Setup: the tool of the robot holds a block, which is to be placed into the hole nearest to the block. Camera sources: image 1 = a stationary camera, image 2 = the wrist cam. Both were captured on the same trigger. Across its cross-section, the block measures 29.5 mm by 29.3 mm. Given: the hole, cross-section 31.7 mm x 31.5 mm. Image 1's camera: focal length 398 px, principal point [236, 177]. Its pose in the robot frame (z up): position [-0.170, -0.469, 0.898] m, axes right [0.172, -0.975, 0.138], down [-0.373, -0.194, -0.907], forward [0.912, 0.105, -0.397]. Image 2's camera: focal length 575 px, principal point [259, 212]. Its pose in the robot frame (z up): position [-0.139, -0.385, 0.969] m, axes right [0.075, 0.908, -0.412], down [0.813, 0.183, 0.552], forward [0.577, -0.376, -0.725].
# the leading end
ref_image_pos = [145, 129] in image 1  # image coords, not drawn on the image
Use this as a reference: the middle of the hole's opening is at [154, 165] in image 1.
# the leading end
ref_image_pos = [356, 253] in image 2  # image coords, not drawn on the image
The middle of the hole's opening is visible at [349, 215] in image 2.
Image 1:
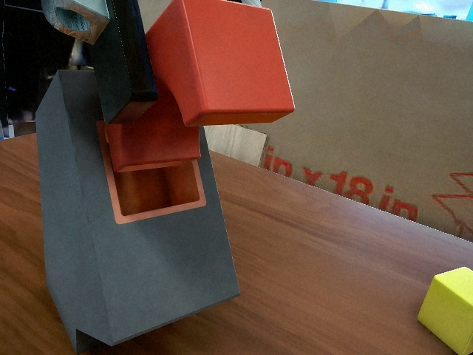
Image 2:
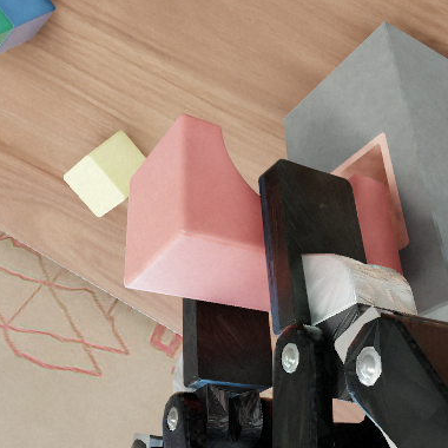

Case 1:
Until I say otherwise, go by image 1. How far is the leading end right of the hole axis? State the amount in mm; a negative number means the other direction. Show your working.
Leading end at [145, 129], hole at [154, 165]
Gap along the axis ≈ 1.4 mm
Pushed straight in, it lands at [143, 130]
Its miss has a component of 13.0 px left
Scale that way ≈ 2.62 px/mm
Offset = 13.0 / 2.62 = 5.0 mm
Answer: -5.0
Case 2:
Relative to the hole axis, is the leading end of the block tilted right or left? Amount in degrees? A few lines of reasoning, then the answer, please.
Leading end at [145, 129]
50 mm back along its center line: [220, 72]
If it were straight, that would be at [218, 76]
The difference has a component of 2.7 px right
At about 3.38 px/mm, that's 2.7 / 3.38 = 0.8 mm
Its rear end leans asin(0.8 / 50) = 1° that way, so its leading end points left
Answer: 1° left
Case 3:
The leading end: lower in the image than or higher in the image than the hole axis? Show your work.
Leading end at [145, 129], hole at [154, 165]
Gap along the axis ≈ 1.4 mm
Pushed straight in, it lands at [143, 130]
Its miss has a component of 32.7 px up in the image
Scale that way ≈ 2.63 px/mm
Offset = 32.7 / 2.63 = 12.4 mm
Answer: Higher
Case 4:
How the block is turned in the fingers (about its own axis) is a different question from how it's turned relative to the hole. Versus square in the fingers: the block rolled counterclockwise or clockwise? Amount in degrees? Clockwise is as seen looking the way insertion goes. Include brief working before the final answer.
Across its leading end, its midline runs from [137, 91] to [153, 169]
Square in the fingers, that would run from [136, 91] to [154, 169]
So it's rolled about 1° clockwise
Answer: 1° clockwise
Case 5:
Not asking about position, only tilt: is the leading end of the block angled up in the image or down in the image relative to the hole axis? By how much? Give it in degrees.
2° down
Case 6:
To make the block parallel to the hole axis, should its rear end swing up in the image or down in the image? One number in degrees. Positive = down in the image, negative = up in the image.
2
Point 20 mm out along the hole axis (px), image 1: [179, 152]
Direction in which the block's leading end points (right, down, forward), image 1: [-0.58, 0.21, 0.79]
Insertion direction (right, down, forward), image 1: [-0.57, 0.18, 0.80]
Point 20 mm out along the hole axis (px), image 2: [294, 196]
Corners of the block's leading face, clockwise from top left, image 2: [316, 229], [385, 181], [407, 284], [329, 323]
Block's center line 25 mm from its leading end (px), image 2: [281, 234]
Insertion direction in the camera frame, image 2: [0.82, 0.26, 0.51]
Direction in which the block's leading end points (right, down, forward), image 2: [0.83, 0.23, 0.51]
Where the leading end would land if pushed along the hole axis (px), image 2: [360, 254]
